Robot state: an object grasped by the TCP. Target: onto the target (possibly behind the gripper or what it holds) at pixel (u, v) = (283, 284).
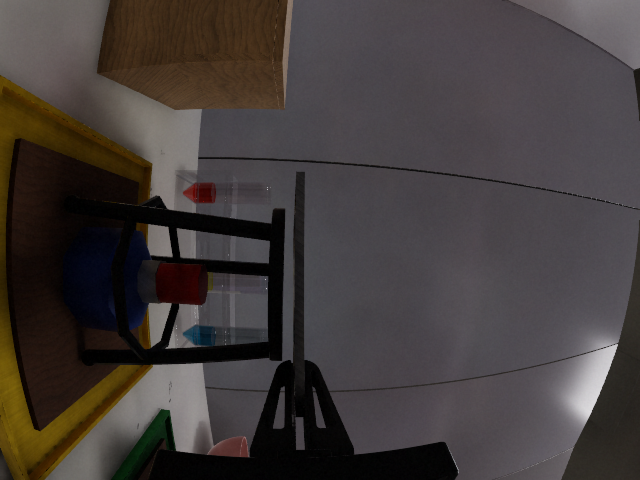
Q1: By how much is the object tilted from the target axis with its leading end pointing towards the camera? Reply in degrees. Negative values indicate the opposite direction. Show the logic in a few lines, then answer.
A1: If it were straight, the object would be seen about 92° from end-on
It's seen about 91° from end-on
Its back end leans 92 - 91 = 1° towards the camera, so its leading end points away from the camera
Final answer: -1
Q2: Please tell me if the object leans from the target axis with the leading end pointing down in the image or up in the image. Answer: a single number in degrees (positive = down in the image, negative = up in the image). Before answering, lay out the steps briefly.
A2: Leading end at [293, 296]
10 mm back along its center line: [308, 296]
If it were straight, that would be at [308, 296]
The difference has a component of 0.2 px up in the image
At about 1.46 px/mm, that's 0.2 / 1.46 = 0.1 mm
Its back end leans asin(0.1 / 10) = 1° that way, so its leading end points down in the image
Final answer: 1
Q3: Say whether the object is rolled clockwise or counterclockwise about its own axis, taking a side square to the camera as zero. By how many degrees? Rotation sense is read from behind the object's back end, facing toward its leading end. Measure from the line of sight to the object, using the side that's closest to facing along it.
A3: 2° clockwise
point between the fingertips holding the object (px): [297, 369]
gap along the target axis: 7.1 mm
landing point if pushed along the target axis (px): [283, 296]
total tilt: 1°
